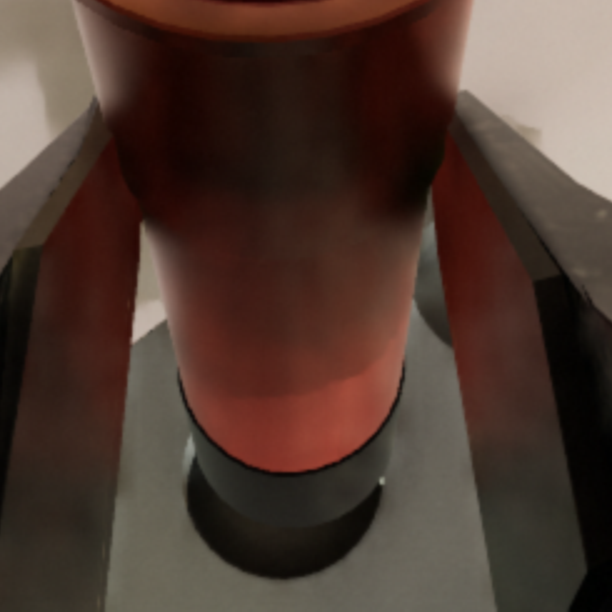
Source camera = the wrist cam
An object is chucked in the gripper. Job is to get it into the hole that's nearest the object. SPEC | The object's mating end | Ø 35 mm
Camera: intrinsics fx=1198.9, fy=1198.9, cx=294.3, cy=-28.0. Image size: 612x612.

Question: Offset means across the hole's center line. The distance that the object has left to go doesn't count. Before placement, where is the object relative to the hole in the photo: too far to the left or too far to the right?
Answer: It's too far to the right.
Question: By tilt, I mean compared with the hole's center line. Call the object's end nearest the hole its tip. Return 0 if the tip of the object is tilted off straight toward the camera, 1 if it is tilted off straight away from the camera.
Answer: 0
